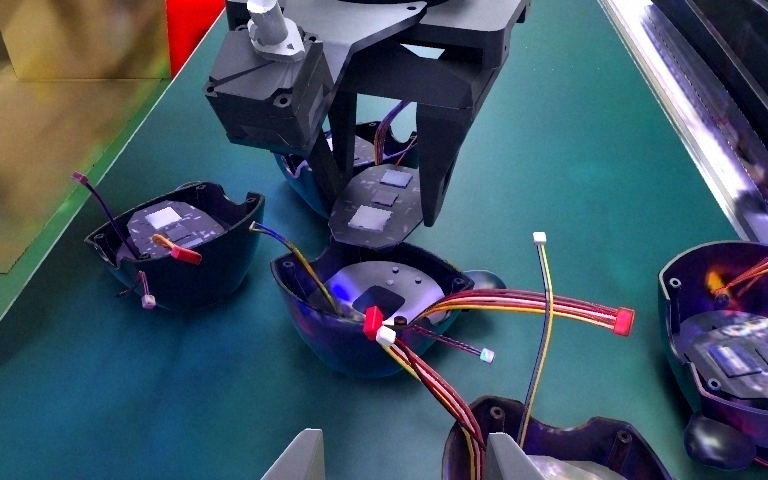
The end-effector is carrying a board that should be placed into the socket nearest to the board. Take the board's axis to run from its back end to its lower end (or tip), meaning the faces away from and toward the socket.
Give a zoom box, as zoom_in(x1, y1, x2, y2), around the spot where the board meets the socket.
zoom_in(250, 170, 450, 370)
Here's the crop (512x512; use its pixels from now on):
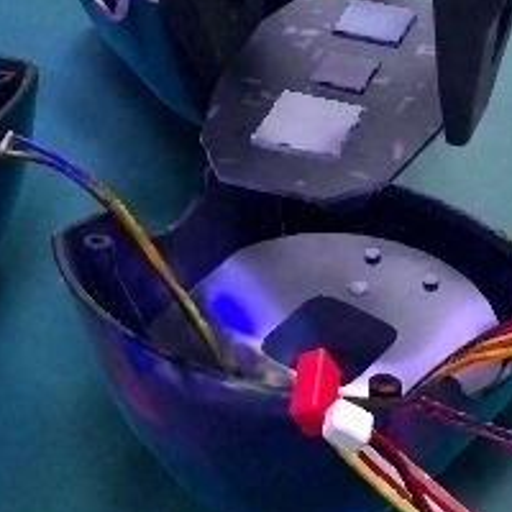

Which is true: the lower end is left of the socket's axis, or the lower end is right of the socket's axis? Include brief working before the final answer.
Lower end at (340, 195), socket at (329, 340)
Gap along the axis ≈ 27.7 mm
Pushed straight in, it lands at (342, 309)
Its miss has a component of 13.4 px right
Scale that way ≈ 5.24 px/mm
Offset = 13.4 / 5.24 = 2.6 mm
Answer: Right

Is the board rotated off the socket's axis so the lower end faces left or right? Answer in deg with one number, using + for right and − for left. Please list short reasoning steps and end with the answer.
Lower end at (340, 195)
20 mm back along its center line: (339, 106)
If it were straight, that would be at (338, 105)
The difference has a component of 1.1 px right
At about 5.66 px/mm, that's 1.1 / 5.66 = 0.2 mm
Its back end leans asin(0.2 / 20) = 1° that way, so its lower end points left
Answer: -1

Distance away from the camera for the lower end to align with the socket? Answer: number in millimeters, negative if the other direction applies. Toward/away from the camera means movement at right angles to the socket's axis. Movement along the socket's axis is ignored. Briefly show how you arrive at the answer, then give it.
Lower end at (340, 195), socket at (329, 340)
Gap along the axis ≈ 27.7 mm
Pushed straight in, it lands at (342, 309)
Its miss has a component of 30.2 px away from the camera
Scale that way ≈ 3.48 px/mm
Offset = 30.2 / 3.48 = 8.7 mm
Answer: -8.7

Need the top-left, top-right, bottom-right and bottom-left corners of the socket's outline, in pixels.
(250, 349), (317, 289), (406, 331), (341, 394)

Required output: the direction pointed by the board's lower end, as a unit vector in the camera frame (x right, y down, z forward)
[0.00, 0.79, 0.61]

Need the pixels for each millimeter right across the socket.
5.3
